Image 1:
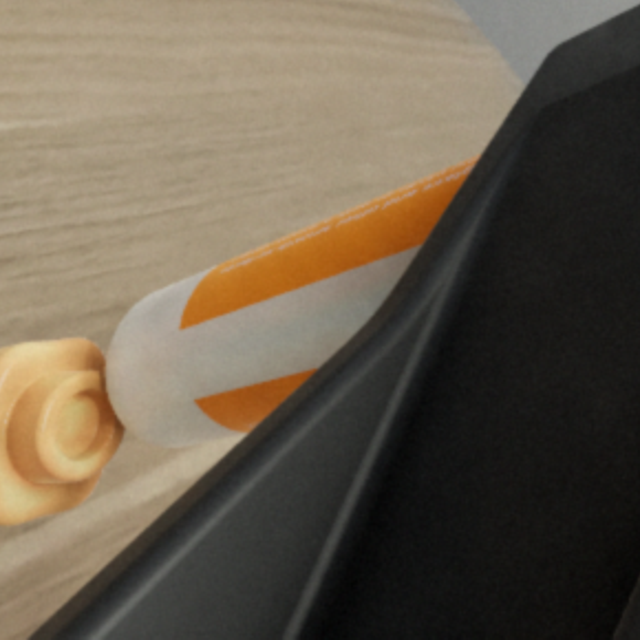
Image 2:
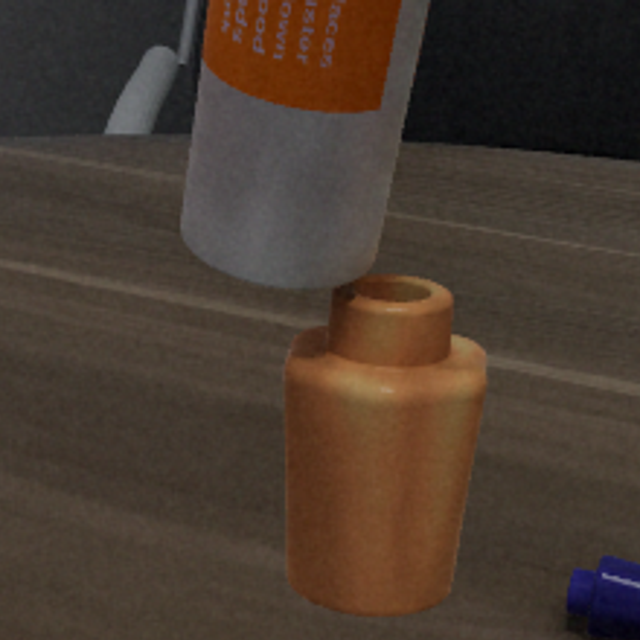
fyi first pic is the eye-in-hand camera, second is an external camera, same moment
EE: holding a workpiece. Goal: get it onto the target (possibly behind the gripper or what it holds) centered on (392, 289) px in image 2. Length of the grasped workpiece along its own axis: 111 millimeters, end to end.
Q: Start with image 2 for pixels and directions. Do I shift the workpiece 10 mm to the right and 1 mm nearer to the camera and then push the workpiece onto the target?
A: No. Swing the workpiece's back end 6° to the left and 12° further from the camera, pivoting on its leading end. Then make that move, and push it straight on.
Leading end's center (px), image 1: (179, 364)
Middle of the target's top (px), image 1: (86, 424)
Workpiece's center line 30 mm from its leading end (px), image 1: (334, 316)
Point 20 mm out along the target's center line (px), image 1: (217, 419)
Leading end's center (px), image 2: (278, 241)
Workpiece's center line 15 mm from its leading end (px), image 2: (305, 82)
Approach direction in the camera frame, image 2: [-0.04, 0.91, 0.42]
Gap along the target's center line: 3 mm
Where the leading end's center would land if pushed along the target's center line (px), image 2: (276, 279)
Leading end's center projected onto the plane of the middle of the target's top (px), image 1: (159, 365)

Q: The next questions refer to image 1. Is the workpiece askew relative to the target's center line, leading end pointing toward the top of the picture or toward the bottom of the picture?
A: Down

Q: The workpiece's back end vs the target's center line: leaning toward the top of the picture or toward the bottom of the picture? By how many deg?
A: Up, 5°

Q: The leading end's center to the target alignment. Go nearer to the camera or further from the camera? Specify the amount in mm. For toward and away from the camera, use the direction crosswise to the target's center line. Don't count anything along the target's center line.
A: Nearer, 9 mm

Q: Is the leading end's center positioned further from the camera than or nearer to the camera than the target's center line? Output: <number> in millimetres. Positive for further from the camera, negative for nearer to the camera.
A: 9
